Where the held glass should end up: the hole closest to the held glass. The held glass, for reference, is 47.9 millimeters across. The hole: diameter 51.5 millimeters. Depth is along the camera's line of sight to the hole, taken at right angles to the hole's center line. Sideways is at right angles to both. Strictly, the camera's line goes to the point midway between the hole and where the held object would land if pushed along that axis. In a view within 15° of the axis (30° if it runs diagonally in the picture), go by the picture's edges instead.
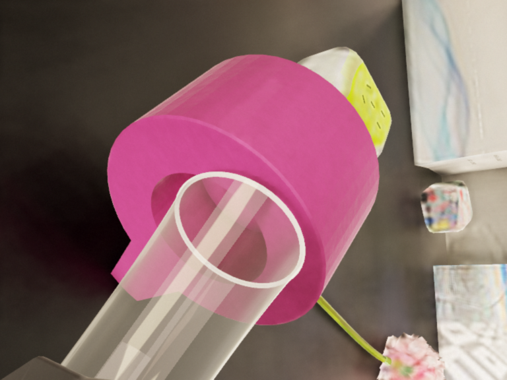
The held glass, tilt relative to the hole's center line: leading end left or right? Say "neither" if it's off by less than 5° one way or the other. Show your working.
Leading end at [238, 231]
50 mm back along its center line: [154, 348]
If it were straight, that would be at [142, 344]
The difference has a component of 11.4 px right
At about 3.79 px/mm, that's 11.4 / 3.79 = 3.0 mm
Its tail end leans asin(3.0 / 50) = 3° that way, so its leading end points left
Final answer: neither

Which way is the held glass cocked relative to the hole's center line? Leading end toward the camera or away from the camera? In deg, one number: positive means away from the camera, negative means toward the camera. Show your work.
Leading end at [238, 231]
50 mm back along its center line: [154, 348]
If it were straight, that would be at [142, 344]
The difference has a component of 4.6 px toward the camera
At about 1.59 px/mm, that's 4.6 / 1.59 = 2.9 mm
Its tail end leans asin(2.9 / 50) = 3° that way, so its leading end points away from the camera
Final answer: 3

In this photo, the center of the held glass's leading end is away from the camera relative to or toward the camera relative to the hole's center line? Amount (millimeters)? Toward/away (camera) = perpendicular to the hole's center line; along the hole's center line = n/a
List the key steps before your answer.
Leading end at [238, 231], hole at [206, 231]
Gap along the axis ≈ 7.6 mm
Pushed straight in, it lands at [249, 218]
Its miss has a component of 38.4 px toward the camera
Scale that way ≈ 1.73 px/mm
Offset = 38.4 / 1.73 = 22.2 mm
Final answer: 22.2 mm toward
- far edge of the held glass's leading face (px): [208, 264]
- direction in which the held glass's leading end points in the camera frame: [0.42, -0.55, 0.72]
